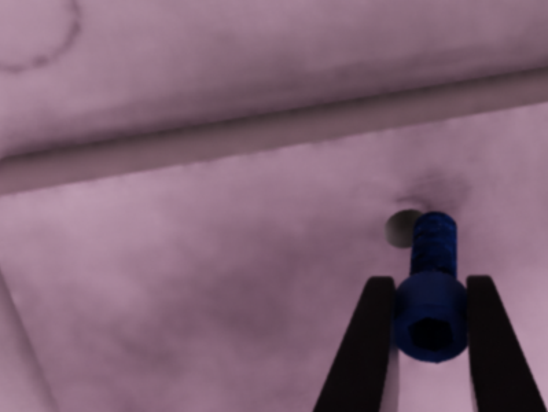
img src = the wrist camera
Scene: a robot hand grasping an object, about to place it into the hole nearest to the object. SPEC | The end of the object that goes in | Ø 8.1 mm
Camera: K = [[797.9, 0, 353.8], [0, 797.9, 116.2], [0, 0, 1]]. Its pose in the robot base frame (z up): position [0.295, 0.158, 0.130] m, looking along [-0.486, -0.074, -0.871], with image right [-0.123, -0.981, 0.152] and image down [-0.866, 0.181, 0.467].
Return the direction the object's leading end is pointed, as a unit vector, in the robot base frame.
[-0.02, -0.26, -0.97]
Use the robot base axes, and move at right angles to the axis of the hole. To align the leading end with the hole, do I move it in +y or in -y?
+y
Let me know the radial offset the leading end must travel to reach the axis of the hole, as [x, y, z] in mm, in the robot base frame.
[-2.0, 4.8, 0.0]
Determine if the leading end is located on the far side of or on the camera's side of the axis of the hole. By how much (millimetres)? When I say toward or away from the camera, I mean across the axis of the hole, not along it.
camera's side, 1 mm
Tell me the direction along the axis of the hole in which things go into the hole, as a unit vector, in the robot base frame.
[0.00, 0.00, -1.00]
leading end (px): (435, 227)
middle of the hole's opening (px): (407, 229)
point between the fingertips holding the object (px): (423, 286)
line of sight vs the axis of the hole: 38 deg
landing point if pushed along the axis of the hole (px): (430, 216)
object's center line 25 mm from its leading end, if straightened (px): (472, 318)
